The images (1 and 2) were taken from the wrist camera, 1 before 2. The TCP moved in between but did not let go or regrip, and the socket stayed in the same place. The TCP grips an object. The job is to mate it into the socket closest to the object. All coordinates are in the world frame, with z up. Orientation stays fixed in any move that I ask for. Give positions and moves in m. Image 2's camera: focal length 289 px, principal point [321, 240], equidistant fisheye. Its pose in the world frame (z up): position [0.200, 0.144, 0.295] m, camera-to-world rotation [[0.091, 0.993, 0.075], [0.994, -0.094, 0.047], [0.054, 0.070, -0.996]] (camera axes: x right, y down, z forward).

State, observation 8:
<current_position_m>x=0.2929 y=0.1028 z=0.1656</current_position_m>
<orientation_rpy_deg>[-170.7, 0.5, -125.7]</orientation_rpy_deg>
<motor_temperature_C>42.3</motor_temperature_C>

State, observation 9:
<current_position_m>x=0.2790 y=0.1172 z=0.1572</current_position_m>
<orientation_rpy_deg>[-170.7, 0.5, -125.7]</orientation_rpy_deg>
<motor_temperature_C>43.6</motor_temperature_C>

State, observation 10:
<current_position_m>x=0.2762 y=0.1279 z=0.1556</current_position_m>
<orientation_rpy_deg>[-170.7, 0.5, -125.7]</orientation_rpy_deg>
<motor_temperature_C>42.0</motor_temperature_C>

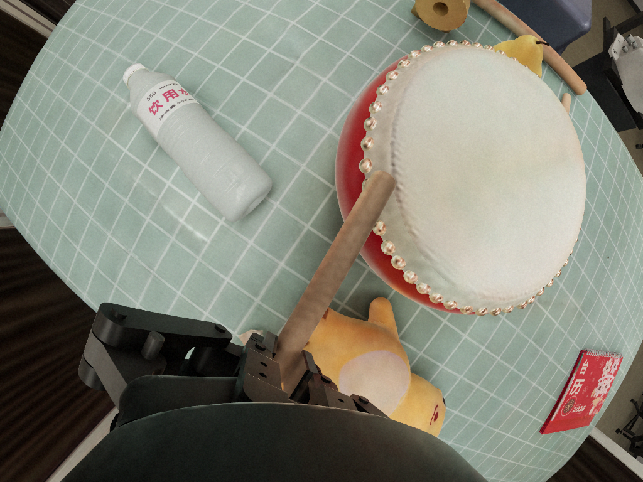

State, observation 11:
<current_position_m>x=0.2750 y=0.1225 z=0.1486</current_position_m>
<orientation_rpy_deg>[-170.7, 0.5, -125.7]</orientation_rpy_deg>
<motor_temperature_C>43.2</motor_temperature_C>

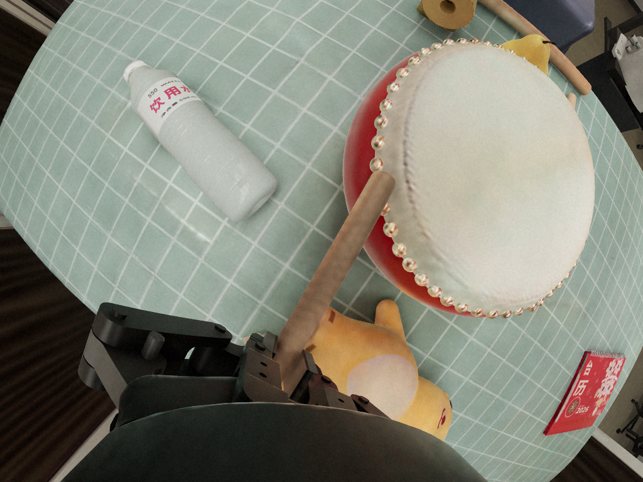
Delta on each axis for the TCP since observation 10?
x=-0.0012 y=-0.0054 z=-0.0070
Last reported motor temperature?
43.2 C
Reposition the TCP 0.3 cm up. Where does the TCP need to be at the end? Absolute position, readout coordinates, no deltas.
x=0.2750 y=0.1225 z=0.1516
